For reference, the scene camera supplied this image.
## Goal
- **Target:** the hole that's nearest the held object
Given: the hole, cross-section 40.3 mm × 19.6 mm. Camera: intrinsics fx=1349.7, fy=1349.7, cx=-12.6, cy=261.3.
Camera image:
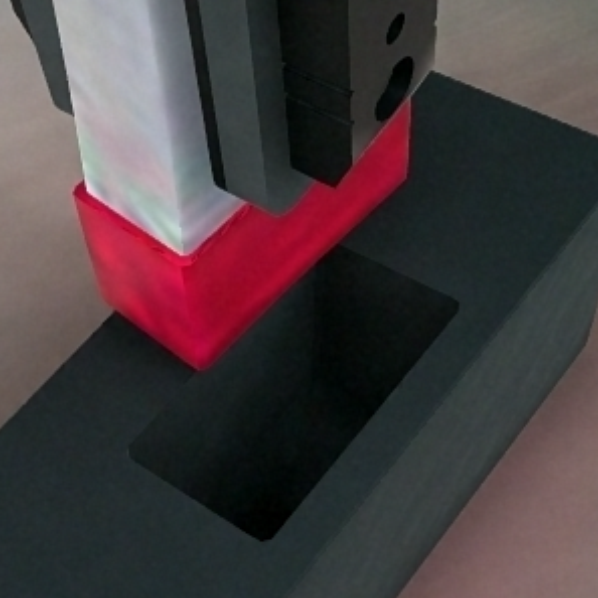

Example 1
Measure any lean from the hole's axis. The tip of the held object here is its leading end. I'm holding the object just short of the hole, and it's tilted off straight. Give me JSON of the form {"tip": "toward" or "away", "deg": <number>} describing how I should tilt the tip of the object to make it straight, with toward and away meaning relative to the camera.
{"tip": "toward", "deg": 4}
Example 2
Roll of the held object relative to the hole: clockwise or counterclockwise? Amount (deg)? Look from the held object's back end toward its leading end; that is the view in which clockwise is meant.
6 deg clockwise
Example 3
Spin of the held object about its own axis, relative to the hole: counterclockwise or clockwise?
clockwise
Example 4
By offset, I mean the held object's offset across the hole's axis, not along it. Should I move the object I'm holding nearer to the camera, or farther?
I should move it nearer.
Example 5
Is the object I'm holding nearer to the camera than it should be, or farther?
It's farther than it should be.
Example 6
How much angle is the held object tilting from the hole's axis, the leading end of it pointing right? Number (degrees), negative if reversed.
+3
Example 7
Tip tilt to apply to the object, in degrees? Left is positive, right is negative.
+3°
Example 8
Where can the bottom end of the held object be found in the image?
(254, 236)
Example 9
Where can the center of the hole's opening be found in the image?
(296, 377)
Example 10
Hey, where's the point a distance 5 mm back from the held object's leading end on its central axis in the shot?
(251, 211)
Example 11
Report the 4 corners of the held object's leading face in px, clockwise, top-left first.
(97, 297), (301, 114), (411, 176), (202, 375)
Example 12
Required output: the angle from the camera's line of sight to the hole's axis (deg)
36
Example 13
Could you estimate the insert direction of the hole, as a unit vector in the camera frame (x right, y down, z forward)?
[0.16, 0.65, 0.75]
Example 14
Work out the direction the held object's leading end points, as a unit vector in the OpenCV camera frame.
[0.22, 0.60, 0.77]
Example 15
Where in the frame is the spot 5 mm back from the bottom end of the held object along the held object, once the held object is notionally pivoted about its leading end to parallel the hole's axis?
(254, 209)
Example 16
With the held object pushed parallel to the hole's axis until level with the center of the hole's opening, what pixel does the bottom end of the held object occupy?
(254, 254)
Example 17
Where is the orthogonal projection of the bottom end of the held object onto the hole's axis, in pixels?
(296, 359)
